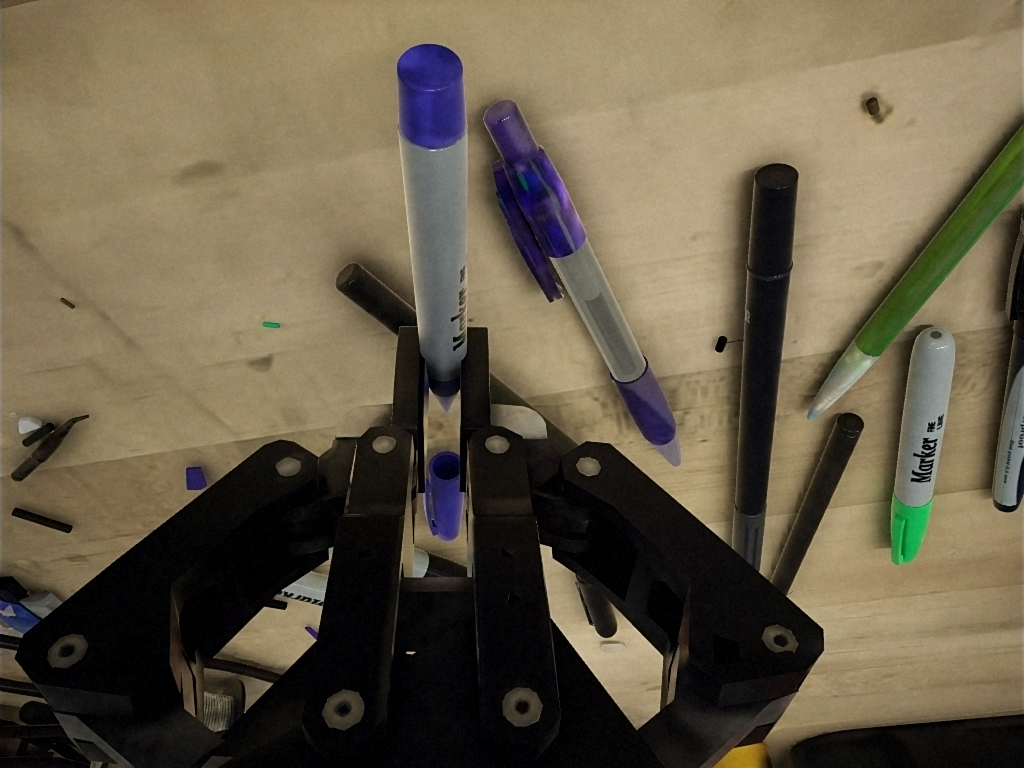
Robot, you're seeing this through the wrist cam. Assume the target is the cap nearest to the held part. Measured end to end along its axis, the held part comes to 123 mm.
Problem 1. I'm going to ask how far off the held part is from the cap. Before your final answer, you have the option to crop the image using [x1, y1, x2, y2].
[350, 320, 590, 560]
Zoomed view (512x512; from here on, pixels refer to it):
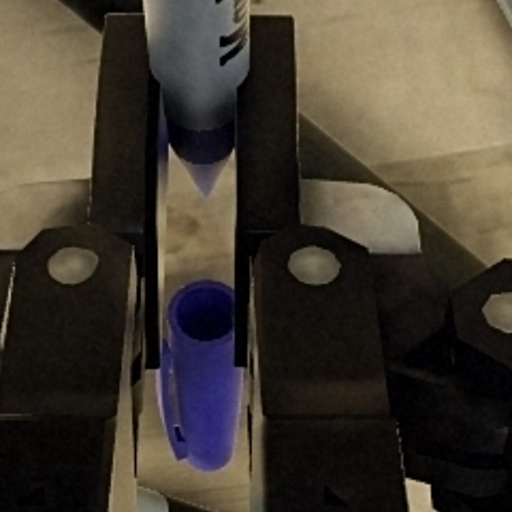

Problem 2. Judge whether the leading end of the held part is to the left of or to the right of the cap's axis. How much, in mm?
0 mm

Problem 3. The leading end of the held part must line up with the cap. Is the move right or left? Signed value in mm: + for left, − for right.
0

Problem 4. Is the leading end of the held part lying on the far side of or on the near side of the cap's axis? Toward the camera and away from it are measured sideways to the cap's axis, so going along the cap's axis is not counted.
near side

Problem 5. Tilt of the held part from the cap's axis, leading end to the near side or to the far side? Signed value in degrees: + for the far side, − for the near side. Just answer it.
10

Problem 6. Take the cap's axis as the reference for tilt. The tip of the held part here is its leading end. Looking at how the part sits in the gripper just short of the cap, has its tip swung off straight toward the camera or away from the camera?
Its tip has swung 10° away from the camera.
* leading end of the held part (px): [206, 195]
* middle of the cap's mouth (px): [206, 313]
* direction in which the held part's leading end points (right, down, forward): [-0.06, 0.42, 0.90]
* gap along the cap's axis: 35 mm
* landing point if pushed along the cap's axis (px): [208, 324]
